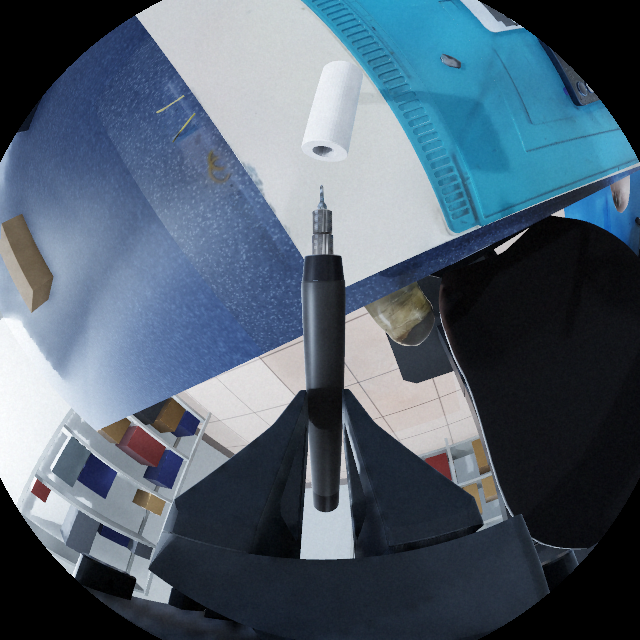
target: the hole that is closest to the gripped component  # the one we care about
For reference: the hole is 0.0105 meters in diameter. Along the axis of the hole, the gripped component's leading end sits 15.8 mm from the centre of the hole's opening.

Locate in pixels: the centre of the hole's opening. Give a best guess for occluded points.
x=324, y=151
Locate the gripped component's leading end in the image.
x=321, y=184
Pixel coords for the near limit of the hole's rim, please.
x=325, y=146
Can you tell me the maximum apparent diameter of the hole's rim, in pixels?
25
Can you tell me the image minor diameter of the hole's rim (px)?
11
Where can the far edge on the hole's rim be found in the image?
x=323, y=156
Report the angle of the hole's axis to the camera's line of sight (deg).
62.7
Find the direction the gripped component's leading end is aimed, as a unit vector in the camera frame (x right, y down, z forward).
[-0.02, -0.98, -0.21]
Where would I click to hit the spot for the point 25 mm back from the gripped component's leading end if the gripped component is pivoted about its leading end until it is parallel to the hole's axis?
x=310, y=241
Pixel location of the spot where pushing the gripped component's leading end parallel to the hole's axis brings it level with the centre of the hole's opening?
x=328, y=152
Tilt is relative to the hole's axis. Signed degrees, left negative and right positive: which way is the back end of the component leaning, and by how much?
+11.4°
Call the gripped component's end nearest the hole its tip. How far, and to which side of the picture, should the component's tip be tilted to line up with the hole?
11.4° to the right
